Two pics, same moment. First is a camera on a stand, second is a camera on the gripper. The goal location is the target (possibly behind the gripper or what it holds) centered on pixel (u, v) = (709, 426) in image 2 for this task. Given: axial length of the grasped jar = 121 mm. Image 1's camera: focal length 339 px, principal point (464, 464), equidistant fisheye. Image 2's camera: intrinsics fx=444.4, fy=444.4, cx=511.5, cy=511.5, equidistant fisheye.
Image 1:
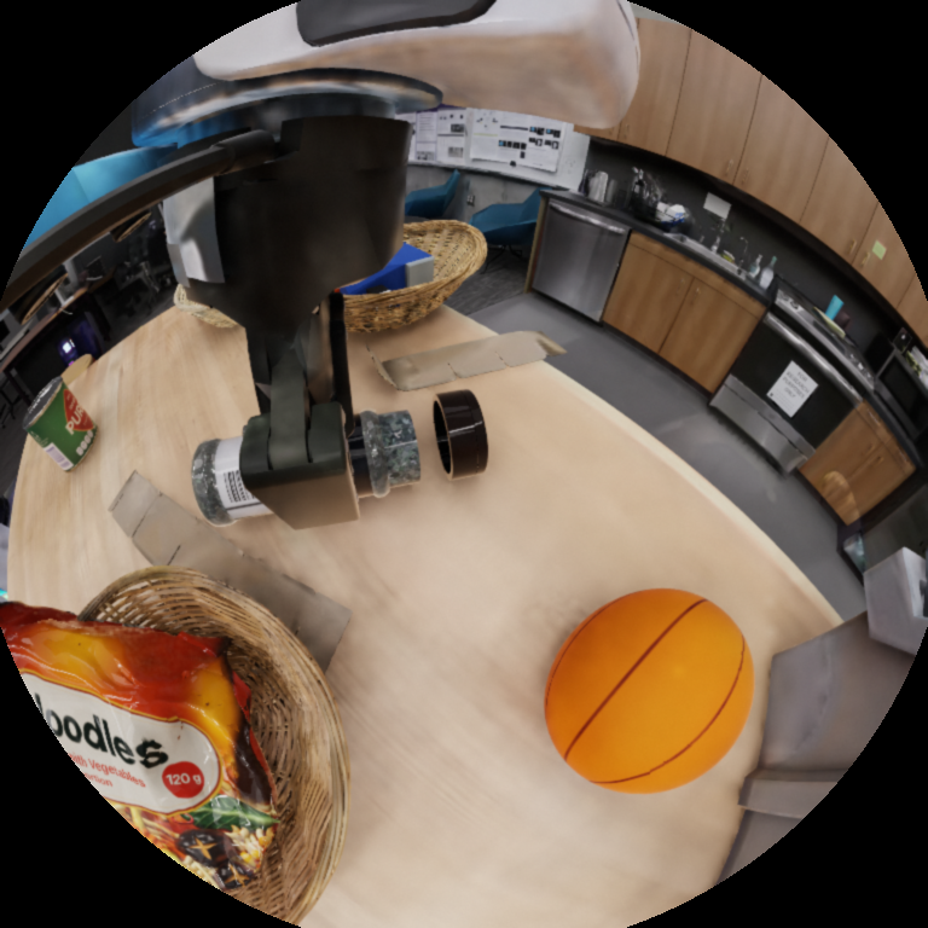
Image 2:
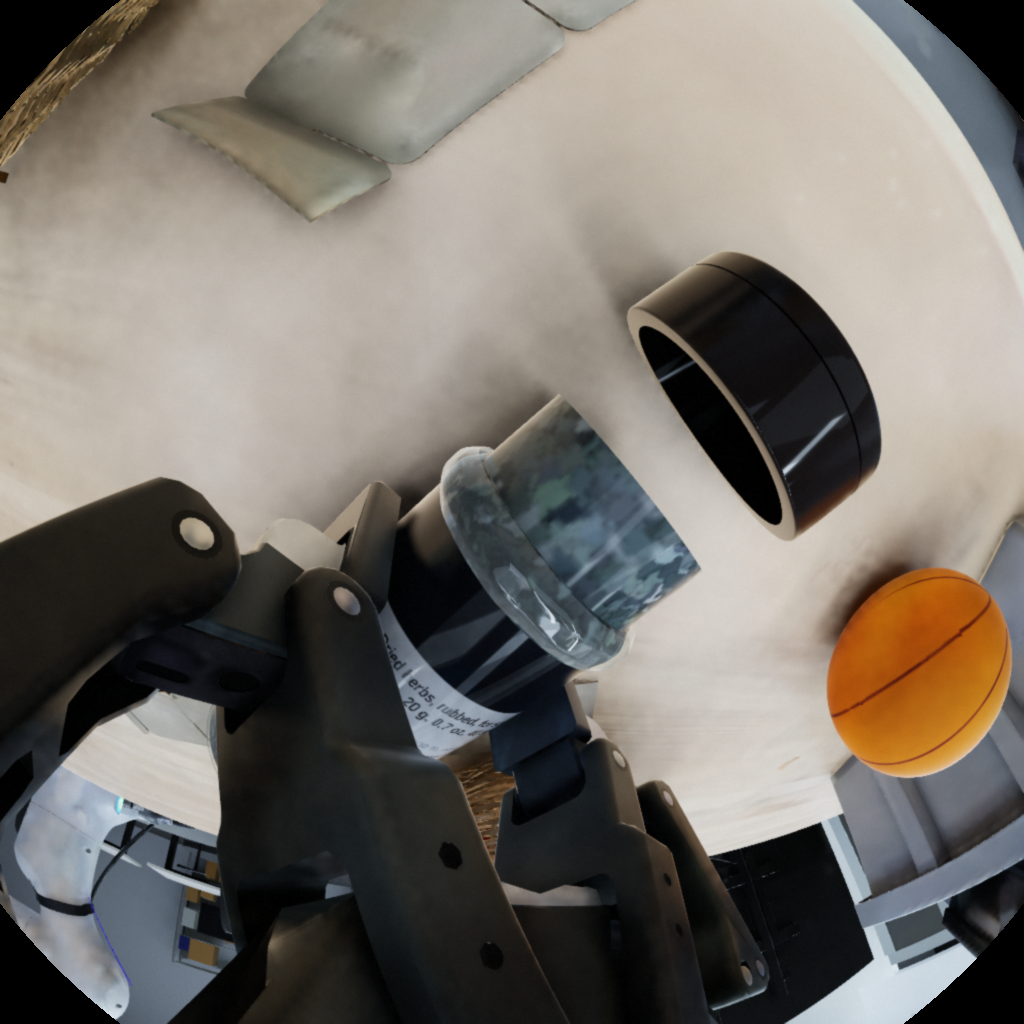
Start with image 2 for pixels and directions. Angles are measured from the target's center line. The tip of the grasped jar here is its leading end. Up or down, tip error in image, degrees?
Up 4°
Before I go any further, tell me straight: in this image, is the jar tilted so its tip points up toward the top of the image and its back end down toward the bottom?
Yes
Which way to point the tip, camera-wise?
Toward the camera.
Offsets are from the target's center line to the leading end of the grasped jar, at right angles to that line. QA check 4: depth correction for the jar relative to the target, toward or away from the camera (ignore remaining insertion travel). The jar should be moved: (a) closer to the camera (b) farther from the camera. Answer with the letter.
a
